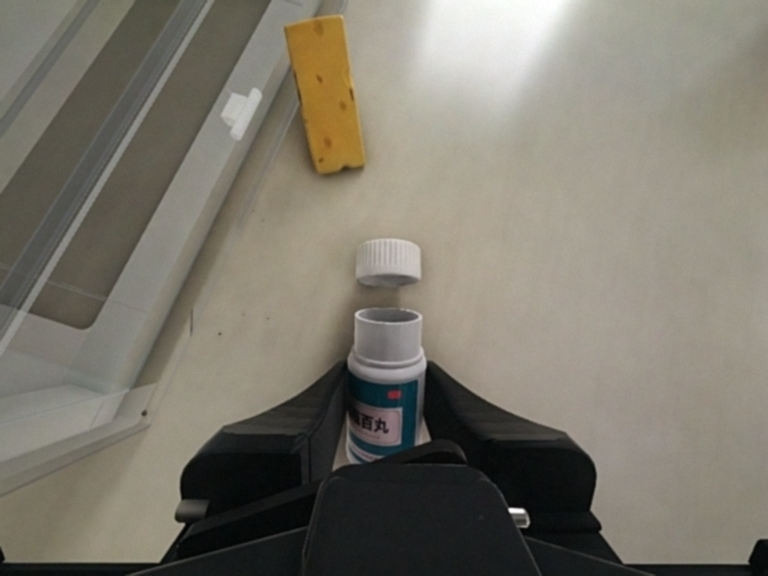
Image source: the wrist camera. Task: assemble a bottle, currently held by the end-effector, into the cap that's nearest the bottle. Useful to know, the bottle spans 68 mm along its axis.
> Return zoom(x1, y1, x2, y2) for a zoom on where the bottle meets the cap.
zoom(170, 150, 540, 520)
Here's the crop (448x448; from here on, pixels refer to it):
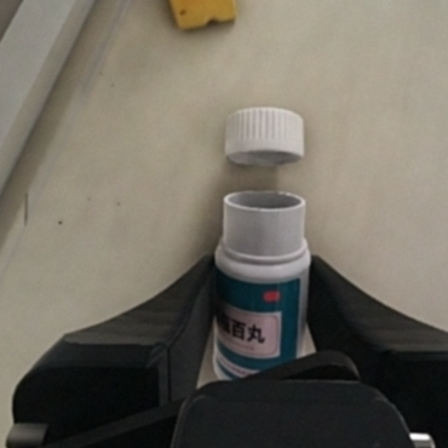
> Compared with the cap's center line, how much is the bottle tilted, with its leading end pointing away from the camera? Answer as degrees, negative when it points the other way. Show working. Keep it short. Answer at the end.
If it were straight, the bottle would be seen about 87° from end-on
It's seen about 103° from end-on
Its tail end leans 103 - 87 = 16° away from the camera, so its leading end points towards the camera
Answer: -16
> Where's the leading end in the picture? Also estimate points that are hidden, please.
(264, 199)
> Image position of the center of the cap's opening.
(264, 158)
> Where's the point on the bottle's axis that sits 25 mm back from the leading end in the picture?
(262, 262)
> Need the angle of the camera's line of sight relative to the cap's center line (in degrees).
78
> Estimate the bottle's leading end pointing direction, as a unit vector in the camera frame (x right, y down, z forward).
[0.03, -0.99, -0.12]
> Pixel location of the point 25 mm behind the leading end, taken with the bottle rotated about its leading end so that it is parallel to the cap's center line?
(263, 268)
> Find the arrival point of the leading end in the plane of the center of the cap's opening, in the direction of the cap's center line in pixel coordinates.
(265, 149)
